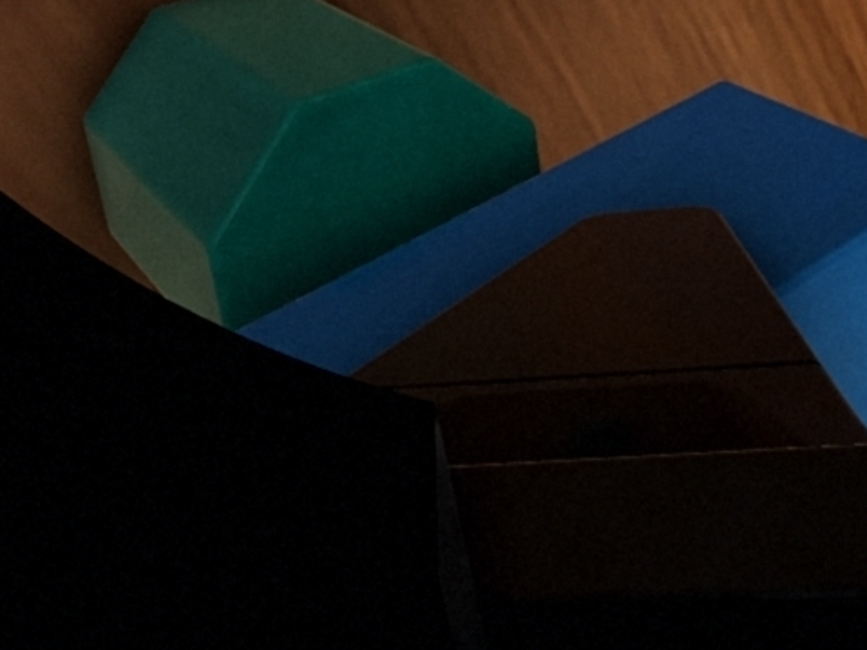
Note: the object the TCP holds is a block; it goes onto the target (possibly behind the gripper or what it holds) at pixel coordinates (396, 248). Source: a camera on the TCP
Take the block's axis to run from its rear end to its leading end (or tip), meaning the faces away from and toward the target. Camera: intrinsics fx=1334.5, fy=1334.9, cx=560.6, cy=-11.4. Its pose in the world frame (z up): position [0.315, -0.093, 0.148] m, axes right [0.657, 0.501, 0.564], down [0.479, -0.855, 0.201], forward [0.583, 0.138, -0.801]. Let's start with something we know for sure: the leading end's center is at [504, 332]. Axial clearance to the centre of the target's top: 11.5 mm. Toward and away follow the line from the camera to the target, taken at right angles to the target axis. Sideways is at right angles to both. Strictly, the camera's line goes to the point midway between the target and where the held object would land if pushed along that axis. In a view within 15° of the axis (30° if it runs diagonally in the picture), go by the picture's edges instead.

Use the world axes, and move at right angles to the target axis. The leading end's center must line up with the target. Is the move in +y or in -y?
+y

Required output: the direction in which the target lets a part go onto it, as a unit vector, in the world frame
[0.00, 0.00, -1.00]

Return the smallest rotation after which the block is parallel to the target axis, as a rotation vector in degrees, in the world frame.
[-1, -1, 0]

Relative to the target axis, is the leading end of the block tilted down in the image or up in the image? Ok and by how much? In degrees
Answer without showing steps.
0 deg

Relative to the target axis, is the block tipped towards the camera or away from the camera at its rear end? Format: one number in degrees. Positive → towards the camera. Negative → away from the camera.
-1

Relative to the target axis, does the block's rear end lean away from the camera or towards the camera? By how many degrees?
Away, 1 deg

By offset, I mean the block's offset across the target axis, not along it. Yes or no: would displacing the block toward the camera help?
Yes

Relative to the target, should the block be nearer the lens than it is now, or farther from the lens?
Nearer

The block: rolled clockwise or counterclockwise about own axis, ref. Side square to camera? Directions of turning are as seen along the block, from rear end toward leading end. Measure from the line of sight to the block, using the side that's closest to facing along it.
Clockwise

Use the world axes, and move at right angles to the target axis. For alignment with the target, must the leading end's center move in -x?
Yes

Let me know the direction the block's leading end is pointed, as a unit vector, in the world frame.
[-0.02, 0.01, -1.00]

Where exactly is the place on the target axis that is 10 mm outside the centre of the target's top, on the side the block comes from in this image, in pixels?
[447, 288]

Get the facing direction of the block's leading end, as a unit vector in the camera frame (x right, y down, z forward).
[-0.57, -0.22, 0.79]
